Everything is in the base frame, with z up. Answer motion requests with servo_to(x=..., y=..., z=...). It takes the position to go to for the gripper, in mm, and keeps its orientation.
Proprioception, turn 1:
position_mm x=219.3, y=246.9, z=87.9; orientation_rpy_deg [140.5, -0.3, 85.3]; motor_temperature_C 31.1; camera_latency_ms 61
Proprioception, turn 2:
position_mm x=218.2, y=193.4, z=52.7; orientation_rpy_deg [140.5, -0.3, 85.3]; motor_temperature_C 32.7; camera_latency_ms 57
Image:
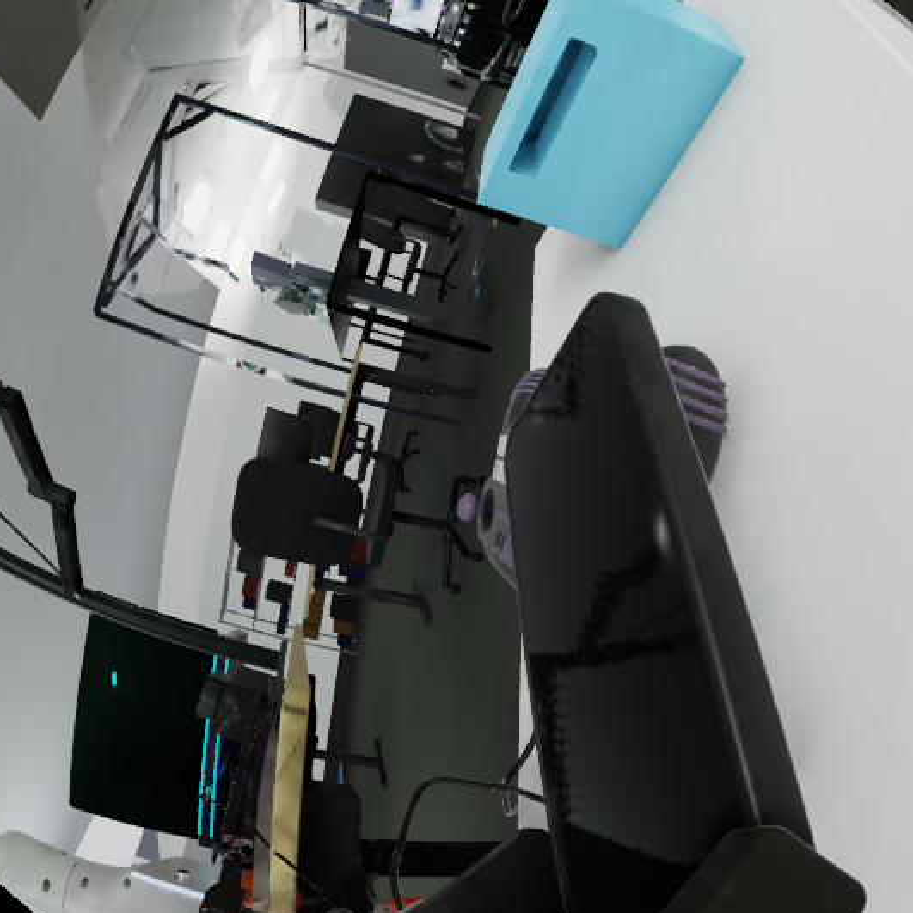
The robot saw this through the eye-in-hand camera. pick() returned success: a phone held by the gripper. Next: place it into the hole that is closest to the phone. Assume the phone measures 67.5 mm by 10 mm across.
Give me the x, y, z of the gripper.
x=218.2, y=193.4, z=52.7
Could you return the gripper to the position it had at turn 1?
servo_to(x=219.3, y=246.9, z=87.9)
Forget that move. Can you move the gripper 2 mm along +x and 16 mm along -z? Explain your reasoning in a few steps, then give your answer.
Now at x=218.2, y=193.4, z=52.7
Move by x=2.0, y=0.0, z=-16.0
x: 218.2 + 2.0 = 220.2
y: 193.4 + 0.0 = 193.4
z: 52.7 - 16.0 = 36.7
Answer: servo_to(x=220.2, y=193.4, z=36.7)
